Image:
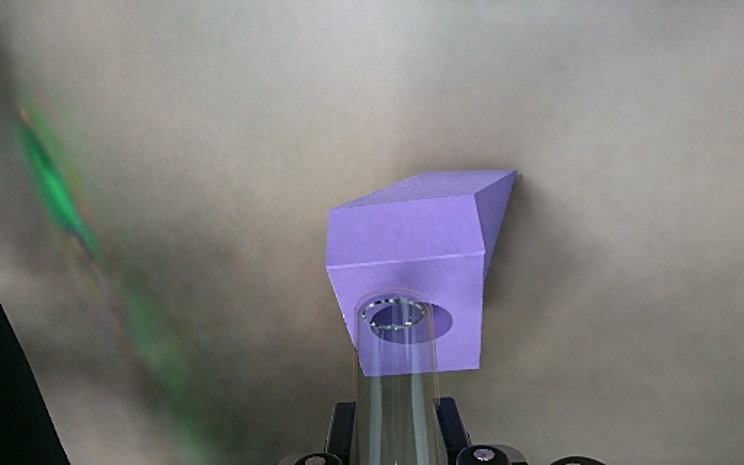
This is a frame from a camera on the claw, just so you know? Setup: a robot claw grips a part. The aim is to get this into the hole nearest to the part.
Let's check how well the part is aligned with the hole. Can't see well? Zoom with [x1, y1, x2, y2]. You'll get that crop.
[270, 155, 580, 465]
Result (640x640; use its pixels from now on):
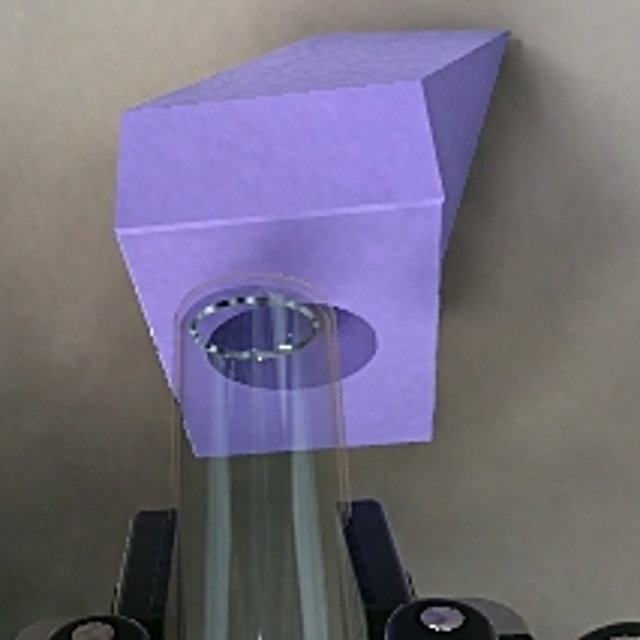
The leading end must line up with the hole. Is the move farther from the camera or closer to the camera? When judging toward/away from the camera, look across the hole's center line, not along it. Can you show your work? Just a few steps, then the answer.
Leading end at (254, 306), hole at (291, 348)
Gap along the axis ≈ 1.2 mm
Pushed straight in, it lands at (253, 300)
Its miss has a component of 50.1 px closer to the camera
Scale that way ≈ 3.02 px/mm
Offset = 50.1 / 3.02 = 16.6 mm
=> farther
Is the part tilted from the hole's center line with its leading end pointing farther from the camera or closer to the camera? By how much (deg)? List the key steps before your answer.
If it were straight, the part would be seen about 58° from end-on
It's seen about 62° from end-on
Its rear end leans 62 - 58 = 4° farther from the camera, so its leading end points closer to the camera
=> closer, 4 degrees
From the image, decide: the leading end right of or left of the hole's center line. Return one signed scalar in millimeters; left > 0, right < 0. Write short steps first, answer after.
Leading end at (254, 306), hole at (291, 348)
Gap along the axis ≈ 1.2 mm
Pushed straight in, it lands at (253, 300)
Its miss has a component of 34.7 px left
Scale that way ≈ 5.77 px/mm
Offset = 34.7 / 5.77 = 6.0 mm
=> +6.0
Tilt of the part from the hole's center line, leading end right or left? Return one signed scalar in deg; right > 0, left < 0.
+1
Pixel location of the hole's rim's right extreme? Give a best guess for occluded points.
(378, 344)
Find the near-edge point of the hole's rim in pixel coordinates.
(290, 302)
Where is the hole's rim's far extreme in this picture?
(293, 389)
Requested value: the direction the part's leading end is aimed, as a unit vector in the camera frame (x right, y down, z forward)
[0.00, -0.81, 0.58]
